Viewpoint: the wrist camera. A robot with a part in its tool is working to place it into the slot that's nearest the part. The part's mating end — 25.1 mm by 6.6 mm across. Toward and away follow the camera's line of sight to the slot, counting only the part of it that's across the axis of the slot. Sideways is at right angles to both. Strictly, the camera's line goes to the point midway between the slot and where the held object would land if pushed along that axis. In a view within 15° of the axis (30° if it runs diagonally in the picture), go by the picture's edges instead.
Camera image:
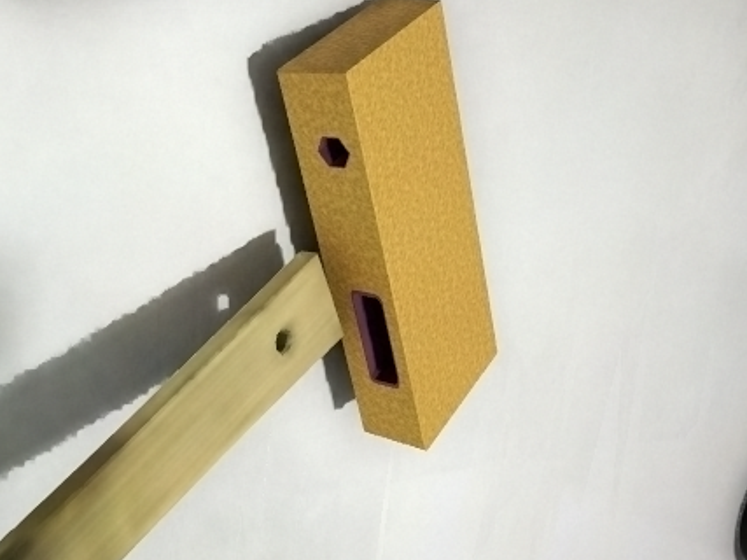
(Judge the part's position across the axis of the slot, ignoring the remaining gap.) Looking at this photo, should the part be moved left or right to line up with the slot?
It should be moved right.
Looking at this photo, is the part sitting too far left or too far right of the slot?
It's sitting too far left.
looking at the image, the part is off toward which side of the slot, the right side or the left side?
the left side
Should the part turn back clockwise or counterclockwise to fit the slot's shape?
clockwise
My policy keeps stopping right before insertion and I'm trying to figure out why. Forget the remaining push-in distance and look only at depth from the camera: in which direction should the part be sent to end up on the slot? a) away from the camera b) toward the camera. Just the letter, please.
a
